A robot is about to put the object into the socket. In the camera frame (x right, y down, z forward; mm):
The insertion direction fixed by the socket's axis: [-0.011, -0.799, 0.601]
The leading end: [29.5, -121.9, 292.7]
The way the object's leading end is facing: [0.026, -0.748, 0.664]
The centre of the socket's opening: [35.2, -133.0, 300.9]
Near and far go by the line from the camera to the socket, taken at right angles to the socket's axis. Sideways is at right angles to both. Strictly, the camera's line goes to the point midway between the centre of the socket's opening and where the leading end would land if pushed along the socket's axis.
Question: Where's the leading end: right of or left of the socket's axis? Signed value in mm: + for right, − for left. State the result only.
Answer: -5.7

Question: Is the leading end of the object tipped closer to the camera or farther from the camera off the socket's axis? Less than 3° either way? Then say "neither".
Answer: Farther

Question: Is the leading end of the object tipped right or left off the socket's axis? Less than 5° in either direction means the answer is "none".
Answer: none
